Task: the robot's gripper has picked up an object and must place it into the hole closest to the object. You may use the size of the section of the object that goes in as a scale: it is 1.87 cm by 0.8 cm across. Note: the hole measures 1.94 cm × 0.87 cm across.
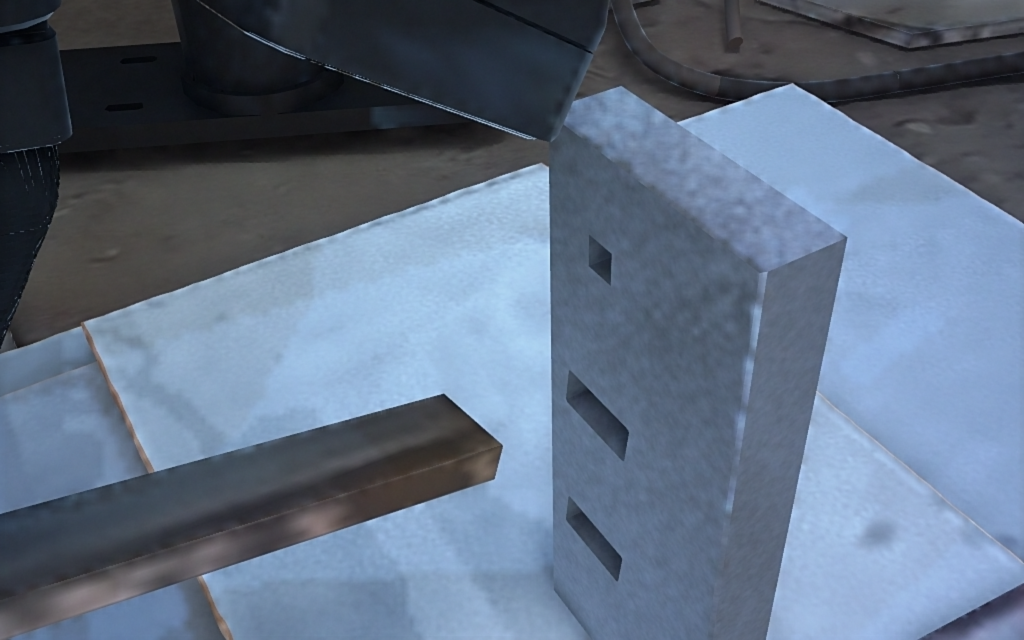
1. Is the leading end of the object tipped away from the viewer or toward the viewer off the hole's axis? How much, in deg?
Away, 10°
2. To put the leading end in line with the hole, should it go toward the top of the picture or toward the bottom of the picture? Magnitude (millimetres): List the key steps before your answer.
Leading end at (471, 434), hole at (596, 415)
Gap along the axis ≈ 22.8 mm
Pushed straight in, it lands at (583, 384)
Its miss has a component of 32.6 px toward the top of the picture
Scale that way ≈ 5.7 px/mm
Offset = 32.6 / 5.7 = 5.7 mm
So: Down, 5.7 mm
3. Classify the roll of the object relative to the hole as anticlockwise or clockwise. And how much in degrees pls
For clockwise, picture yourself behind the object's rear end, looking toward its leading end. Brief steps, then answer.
Across its leading end, its midline runs from (469, 454) to (472, 414)
Matched to the hole, that would run from (468, 452) to (474, 416)
So it's rolled about 6° anticlockwise
So: Anticlockwise, 6°
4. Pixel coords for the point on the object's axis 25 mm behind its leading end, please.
(335, 475)
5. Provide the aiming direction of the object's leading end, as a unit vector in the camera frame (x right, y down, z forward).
[0.83, -0.20, 0.52]
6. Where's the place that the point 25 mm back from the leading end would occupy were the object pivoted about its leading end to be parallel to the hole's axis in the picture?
(334, 495)
